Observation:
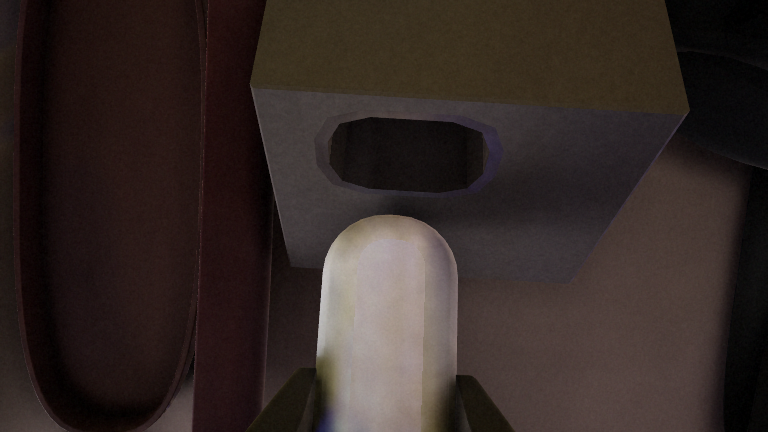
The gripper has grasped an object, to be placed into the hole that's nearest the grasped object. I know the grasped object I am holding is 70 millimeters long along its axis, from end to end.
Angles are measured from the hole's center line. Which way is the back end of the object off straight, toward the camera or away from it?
Away from the camera, by 13°.

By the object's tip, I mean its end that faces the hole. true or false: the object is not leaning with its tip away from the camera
true

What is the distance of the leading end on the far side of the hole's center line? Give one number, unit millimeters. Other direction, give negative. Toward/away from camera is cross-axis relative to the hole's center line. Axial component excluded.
+14.7

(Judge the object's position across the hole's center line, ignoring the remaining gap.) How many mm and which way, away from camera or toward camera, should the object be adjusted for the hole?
14.7 mm toward the camera.
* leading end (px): (392, 219)
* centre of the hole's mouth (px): (407, 158)
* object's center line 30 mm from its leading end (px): (384, 393)
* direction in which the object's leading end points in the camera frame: [0.05, -0.96, 0.29]
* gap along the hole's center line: 3.1 mm
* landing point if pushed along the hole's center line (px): (393, 204)
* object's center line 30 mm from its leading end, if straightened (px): (383, 387)
